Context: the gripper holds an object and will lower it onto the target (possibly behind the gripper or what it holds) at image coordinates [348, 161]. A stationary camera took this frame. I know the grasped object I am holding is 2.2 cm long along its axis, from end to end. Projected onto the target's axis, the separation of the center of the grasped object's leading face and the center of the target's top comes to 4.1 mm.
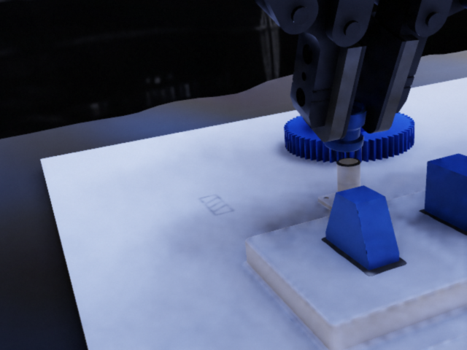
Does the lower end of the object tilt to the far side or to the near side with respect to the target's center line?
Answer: far side
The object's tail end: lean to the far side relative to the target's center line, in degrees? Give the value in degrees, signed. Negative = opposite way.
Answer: -10.9
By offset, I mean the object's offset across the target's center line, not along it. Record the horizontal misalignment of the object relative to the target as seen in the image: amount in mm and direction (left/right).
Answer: 2 mm left
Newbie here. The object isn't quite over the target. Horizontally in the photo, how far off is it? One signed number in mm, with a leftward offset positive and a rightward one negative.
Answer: +2 mm
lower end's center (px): x=342, y=143
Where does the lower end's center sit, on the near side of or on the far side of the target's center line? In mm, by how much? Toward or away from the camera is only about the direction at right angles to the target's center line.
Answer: far side, 9 mm
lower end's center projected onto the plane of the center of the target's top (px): x=342, y=153
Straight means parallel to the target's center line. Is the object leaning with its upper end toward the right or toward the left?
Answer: Its upper end is leaning toward the right.
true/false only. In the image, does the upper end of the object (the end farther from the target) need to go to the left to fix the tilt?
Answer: true
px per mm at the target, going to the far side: 0.9
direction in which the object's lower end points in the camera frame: [-0.01, 0.85, 0.53]
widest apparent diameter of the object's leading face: 40 px
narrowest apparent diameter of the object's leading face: 19 px
